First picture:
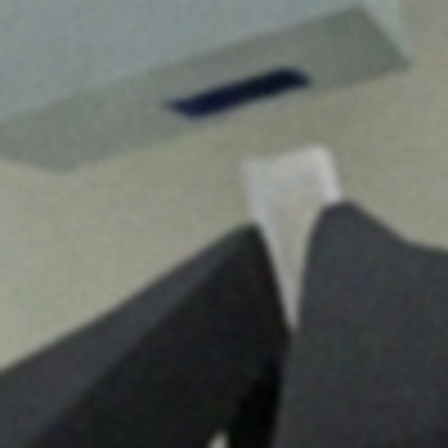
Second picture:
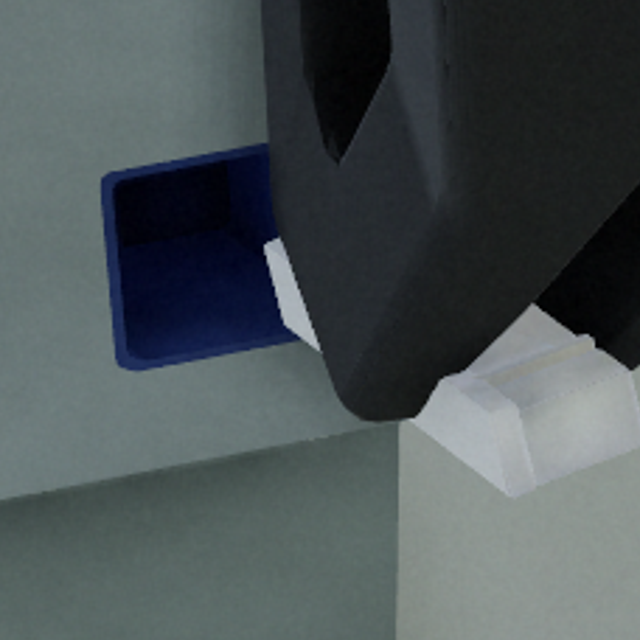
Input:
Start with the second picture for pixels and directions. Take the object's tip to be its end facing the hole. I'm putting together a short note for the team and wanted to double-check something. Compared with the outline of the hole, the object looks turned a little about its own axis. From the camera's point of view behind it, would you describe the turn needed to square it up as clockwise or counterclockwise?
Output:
Clockwise
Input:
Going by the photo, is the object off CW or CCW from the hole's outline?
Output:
It's off 9.8° CCW.
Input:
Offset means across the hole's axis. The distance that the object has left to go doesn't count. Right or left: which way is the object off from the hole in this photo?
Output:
It's off to the right.
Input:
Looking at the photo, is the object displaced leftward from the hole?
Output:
No
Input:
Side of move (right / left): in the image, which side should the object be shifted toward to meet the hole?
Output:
Left
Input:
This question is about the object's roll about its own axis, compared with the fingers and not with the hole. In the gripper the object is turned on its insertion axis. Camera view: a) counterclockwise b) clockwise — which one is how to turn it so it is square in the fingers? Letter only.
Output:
b
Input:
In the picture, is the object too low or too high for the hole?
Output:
It's too high in the picture.
